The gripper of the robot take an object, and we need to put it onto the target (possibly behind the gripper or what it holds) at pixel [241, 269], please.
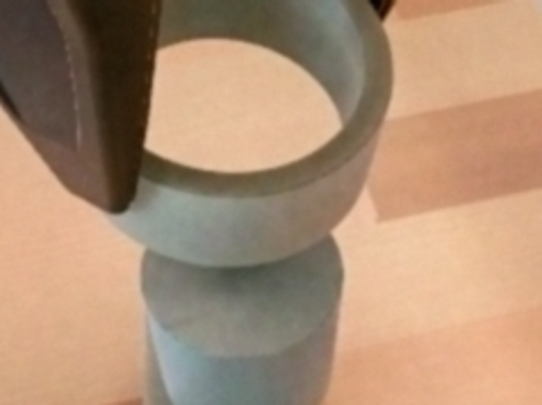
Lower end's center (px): (222, 137)
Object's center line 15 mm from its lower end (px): (226, 53)
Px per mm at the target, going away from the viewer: 5.9
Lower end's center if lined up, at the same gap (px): (238, 214)
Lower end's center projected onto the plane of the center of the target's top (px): (227, 196)
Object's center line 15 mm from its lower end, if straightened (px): (215, 45)
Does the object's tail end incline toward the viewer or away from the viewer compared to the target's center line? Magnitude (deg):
Toward, 5°
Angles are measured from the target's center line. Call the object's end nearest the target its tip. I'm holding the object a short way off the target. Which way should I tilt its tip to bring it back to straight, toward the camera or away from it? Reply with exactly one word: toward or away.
toward
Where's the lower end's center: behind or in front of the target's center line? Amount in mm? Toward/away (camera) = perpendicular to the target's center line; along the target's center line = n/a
Behind, 13.0 mm
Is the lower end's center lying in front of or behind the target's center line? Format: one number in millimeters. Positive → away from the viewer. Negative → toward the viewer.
13.0
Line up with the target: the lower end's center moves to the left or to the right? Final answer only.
Right
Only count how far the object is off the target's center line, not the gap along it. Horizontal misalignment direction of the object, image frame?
left
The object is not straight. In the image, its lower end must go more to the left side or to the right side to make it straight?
right
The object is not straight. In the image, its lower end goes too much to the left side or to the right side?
left
